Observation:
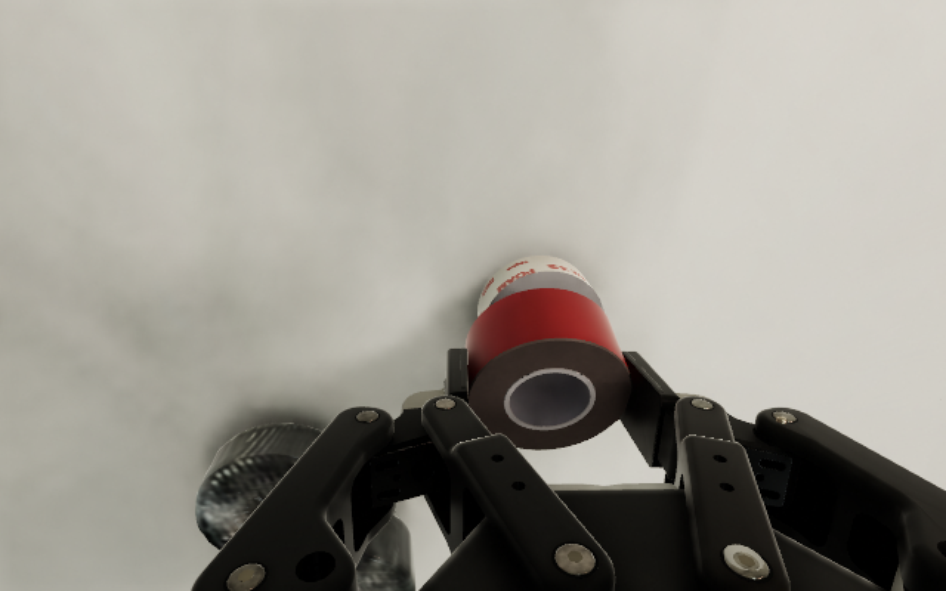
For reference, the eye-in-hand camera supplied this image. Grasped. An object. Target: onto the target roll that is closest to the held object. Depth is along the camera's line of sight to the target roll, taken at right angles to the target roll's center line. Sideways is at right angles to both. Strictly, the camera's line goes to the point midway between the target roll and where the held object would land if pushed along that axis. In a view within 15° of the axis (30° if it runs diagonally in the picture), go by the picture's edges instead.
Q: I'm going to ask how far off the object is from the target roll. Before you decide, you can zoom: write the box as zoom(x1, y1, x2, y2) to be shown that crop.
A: zoom(430, 200, 670, 440)
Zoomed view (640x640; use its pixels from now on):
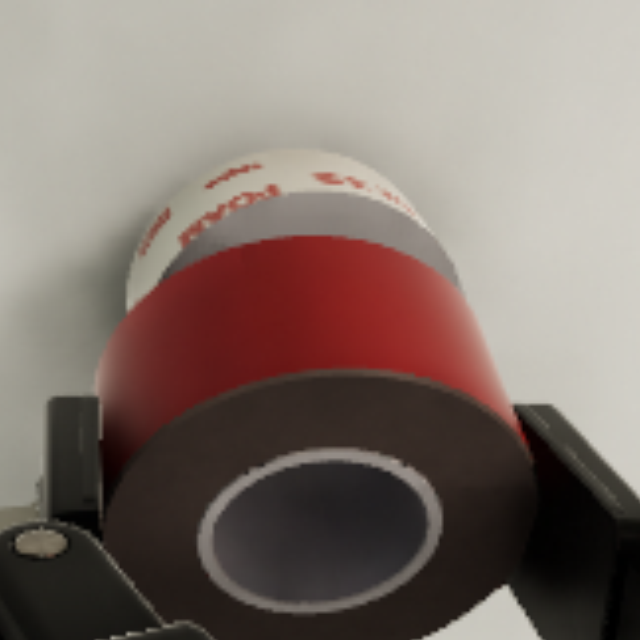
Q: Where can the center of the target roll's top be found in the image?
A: [303, 343]
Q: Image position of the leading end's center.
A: [291, 391]
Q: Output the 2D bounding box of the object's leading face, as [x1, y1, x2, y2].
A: [95, 234, 486, 521]
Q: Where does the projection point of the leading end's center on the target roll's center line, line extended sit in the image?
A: [313, 365]
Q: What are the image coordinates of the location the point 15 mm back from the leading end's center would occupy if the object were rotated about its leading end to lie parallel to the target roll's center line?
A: [317, 452]
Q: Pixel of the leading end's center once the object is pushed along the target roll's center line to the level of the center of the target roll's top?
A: [282, 368]
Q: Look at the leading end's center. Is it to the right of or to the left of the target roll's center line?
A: Left
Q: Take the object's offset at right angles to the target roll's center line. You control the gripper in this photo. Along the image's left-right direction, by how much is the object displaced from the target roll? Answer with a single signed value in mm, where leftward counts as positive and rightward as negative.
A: +4.0 mm
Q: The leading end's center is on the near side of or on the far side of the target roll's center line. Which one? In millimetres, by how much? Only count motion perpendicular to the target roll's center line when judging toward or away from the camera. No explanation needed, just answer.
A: 2.4 mm to the far side
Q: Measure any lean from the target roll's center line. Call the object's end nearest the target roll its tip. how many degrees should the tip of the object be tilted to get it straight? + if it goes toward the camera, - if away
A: -10°
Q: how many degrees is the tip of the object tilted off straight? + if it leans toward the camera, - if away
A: +10°
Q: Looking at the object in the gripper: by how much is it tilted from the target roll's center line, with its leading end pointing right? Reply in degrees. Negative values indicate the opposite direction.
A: +8
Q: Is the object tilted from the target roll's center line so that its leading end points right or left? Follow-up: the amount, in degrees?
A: 8 deg right
